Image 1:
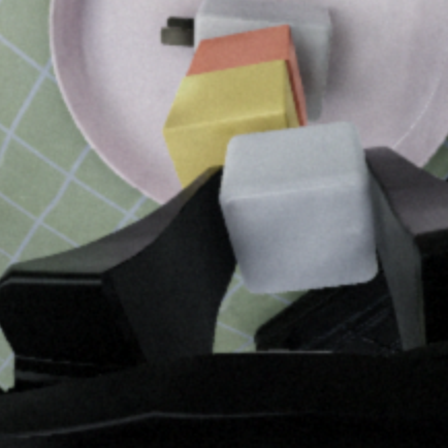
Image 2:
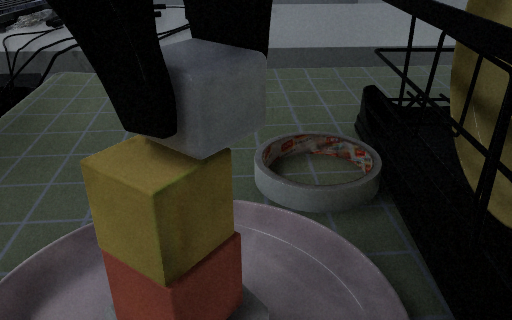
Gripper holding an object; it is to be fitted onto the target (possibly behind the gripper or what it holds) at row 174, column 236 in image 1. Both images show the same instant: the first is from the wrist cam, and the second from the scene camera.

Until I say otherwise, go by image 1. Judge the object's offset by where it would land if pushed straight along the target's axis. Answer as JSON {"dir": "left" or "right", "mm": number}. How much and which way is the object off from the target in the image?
{"dir": "right", "mm": 17.2}

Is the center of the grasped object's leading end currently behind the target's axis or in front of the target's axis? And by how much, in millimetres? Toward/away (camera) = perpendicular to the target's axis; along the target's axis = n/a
in front, 1.4 mm
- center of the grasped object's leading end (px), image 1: [300, 177]
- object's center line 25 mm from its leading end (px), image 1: [303, 241]
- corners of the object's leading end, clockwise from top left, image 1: [229, 132], [354, 116], [363, 215], [252, 228]
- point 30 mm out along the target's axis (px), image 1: [227, 249]
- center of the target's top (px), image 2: [156, 153]
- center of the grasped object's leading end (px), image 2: [199, 131]
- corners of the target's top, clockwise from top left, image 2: [77, 159], [159, 123], [232, 147], [153, 194]
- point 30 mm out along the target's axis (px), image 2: [144, 59]
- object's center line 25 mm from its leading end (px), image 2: [194, 58]
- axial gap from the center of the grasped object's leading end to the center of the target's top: 2.1 mm
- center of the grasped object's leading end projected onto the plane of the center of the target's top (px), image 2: [200, 137]
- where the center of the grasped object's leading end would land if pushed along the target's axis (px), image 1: [300, 173]

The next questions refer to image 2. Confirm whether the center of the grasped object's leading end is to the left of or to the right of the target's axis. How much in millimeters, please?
right, 14.5 mm

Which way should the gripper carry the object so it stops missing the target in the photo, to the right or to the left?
It should carry it to the left.
